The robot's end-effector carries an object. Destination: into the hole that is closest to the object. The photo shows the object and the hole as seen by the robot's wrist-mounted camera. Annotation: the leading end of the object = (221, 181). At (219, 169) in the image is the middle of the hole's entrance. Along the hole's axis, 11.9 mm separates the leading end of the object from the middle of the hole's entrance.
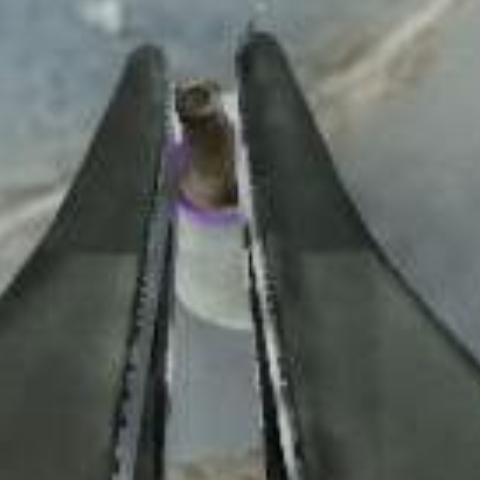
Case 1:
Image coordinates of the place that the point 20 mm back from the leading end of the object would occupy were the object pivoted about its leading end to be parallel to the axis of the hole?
(198, 105)
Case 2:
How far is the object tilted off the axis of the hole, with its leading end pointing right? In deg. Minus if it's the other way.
0
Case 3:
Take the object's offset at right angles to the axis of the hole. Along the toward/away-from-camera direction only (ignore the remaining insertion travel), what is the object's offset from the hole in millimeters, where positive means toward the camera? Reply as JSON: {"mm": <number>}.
{"mm": 8}
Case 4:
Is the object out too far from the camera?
No
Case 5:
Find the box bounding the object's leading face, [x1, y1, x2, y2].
[183, 149, 259, 214]
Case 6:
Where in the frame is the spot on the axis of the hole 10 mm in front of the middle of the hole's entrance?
(209, 137)
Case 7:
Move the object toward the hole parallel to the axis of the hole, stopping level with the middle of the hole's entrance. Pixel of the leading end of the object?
(232, 217)
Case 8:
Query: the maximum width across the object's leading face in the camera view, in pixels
76 px
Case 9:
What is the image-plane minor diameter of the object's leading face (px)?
65 px
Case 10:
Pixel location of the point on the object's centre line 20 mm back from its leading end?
(199, 105)
